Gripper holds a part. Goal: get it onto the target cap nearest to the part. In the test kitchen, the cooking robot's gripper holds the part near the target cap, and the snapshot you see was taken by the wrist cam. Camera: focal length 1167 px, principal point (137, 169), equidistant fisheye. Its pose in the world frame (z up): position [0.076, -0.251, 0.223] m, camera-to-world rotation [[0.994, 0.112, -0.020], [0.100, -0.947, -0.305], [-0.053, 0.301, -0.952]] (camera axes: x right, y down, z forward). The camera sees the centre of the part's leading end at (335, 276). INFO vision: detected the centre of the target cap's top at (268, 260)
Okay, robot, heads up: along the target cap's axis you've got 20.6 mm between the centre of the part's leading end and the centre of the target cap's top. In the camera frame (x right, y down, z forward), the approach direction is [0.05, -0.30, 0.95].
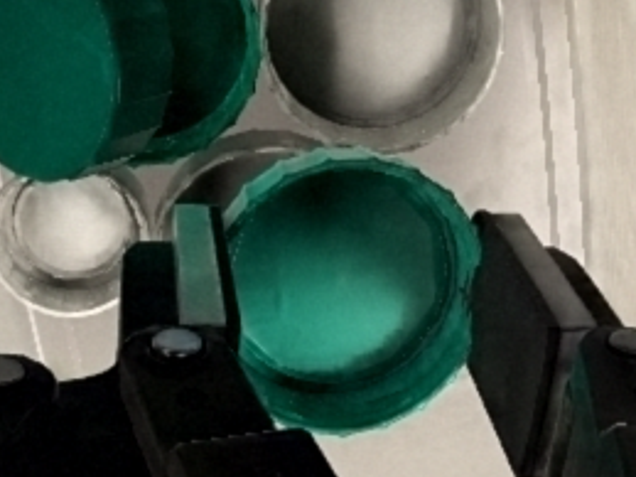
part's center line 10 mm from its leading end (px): (346, 298)
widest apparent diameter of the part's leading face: 268 px
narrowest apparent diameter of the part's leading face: 249 px
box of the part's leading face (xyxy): [201, 144, 464, 399]
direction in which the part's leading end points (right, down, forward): [0.00, -0.23, 0.97]
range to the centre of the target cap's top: 19.4 cm
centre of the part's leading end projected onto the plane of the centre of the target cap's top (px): (322, 227)
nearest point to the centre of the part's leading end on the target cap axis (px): (275, 311)
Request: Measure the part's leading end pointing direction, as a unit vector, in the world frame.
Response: [-0.04, -0.08, -1.00]
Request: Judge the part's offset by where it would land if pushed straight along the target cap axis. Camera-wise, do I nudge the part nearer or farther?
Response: farther
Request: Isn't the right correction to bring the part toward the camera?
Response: No
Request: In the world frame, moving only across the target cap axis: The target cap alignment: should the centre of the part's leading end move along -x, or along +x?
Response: -x
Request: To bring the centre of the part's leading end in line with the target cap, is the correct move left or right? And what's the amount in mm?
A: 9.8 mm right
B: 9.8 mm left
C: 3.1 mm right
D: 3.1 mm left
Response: B
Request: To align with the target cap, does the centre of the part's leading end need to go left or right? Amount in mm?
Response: left, 9.8 mm
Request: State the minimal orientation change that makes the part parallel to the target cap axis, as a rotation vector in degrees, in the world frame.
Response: [5, -2, 0]
